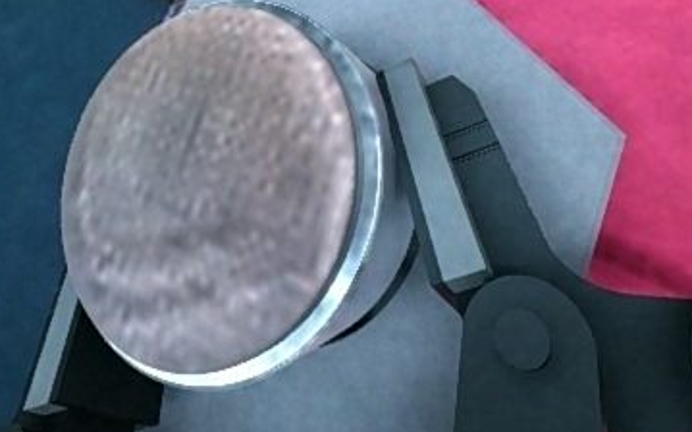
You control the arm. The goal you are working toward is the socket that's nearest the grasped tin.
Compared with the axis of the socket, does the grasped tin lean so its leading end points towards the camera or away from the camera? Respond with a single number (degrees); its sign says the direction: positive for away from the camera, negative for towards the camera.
3
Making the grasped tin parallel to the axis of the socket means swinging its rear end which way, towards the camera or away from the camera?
away
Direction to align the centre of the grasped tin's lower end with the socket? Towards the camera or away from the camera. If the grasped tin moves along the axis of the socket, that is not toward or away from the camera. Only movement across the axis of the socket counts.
away
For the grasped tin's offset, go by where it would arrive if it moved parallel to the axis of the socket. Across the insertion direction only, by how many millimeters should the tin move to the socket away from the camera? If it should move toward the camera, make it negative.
+2.7 mm
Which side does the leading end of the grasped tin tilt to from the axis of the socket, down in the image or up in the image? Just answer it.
up
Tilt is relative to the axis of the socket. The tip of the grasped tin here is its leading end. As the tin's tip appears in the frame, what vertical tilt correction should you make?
Tip tilted down
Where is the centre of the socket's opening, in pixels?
(286, 180)
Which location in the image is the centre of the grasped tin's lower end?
(275, 177)
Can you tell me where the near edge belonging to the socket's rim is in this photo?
(426, 222)
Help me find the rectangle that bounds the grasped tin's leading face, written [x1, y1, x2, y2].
[158, 40, 419, 346]
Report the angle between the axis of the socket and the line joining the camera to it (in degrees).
29
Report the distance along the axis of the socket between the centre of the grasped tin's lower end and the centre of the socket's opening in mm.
9.8 mm
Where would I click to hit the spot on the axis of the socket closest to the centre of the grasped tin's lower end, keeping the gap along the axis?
(264, 173)
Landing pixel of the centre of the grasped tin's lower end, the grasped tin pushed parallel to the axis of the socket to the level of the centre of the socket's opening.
(296, 183)
